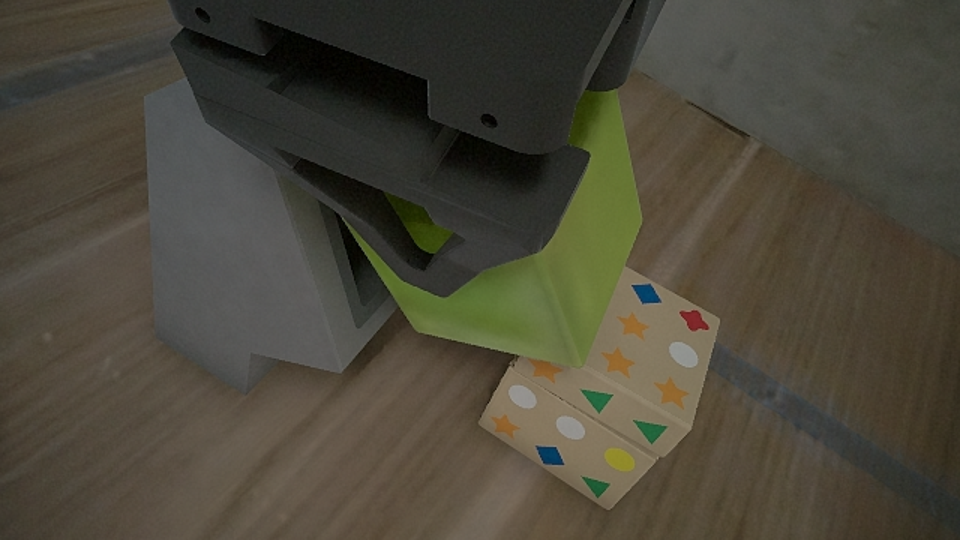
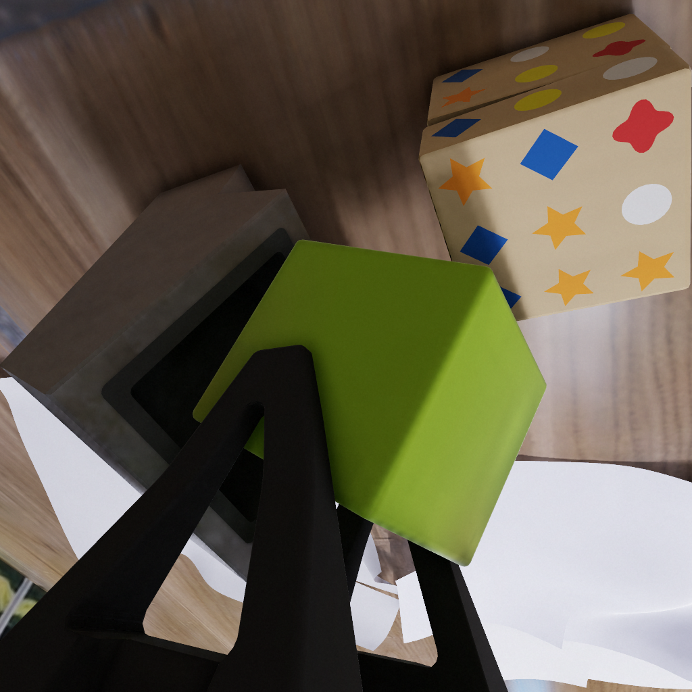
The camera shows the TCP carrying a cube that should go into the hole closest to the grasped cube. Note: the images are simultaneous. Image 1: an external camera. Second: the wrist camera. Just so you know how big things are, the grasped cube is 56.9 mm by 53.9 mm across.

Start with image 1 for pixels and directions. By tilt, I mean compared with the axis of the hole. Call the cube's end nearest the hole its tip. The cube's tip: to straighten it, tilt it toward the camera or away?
Toward, by 5°.
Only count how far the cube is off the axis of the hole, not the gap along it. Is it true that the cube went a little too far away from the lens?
Yes
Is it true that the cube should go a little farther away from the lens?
No
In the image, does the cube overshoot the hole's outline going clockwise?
No.
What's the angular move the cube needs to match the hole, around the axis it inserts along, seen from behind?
18 degrees clockwise
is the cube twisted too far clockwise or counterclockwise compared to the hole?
counterclockwise
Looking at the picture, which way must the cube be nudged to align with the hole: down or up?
Up
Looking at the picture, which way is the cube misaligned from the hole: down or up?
Down
